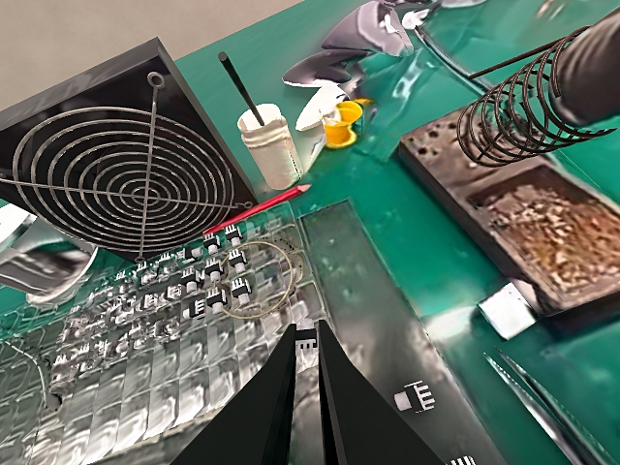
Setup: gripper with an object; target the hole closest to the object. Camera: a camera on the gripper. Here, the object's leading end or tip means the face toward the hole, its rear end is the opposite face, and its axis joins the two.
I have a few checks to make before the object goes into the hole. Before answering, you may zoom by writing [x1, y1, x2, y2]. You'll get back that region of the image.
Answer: [240, 270, 390, 420]
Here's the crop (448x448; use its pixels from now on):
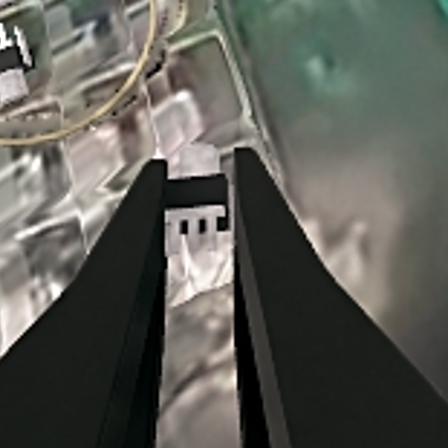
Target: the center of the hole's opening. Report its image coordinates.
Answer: [227, 202]
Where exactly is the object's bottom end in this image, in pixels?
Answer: [206, 217]
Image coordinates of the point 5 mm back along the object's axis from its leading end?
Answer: [199, 204]
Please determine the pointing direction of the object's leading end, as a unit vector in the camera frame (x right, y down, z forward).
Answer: [0.21, 0.70, 0.68]
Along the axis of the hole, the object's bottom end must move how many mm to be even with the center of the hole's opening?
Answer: 25 mm
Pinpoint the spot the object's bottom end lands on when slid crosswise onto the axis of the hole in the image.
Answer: [192, 176]
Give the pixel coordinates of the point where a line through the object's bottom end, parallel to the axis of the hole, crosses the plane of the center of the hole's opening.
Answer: [240, 236]
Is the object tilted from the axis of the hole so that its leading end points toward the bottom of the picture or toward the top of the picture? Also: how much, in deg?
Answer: down, 13 degrees
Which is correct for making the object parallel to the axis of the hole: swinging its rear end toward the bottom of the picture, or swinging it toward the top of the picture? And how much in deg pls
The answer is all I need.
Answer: down, 13 degrees
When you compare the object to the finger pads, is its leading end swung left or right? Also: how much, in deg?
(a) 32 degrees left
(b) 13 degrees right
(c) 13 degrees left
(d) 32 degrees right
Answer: b
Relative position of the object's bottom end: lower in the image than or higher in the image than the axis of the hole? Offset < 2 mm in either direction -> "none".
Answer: lower
